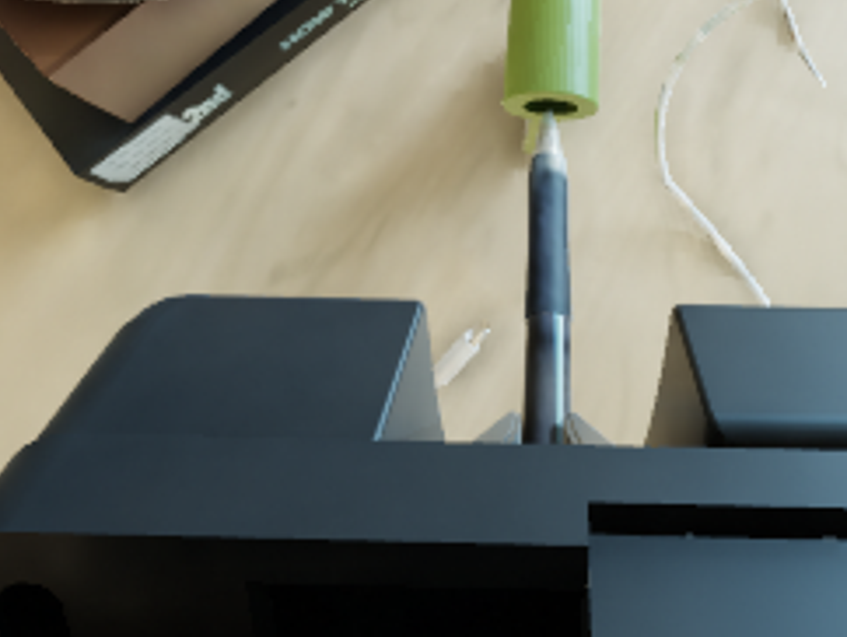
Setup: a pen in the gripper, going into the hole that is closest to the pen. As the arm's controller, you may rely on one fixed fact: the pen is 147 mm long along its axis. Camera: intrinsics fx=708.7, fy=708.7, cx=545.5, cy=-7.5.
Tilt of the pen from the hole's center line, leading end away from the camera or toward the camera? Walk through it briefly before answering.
If it were straight, the pen would be seen about 73° from end-on
It's seen about 53° from end-on
Its tail end leans 73 - 53 = 20° toward the camera, so its leading end points away from the camera
So: away
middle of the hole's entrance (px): [550, 107]
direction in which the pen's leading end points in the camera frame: [0.02, -0.68, 0.73]
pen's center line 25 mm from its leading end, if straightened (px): [543, 204]
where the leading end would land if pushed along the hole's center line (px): [548, 107]
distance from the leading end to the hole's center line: 0.7 mm
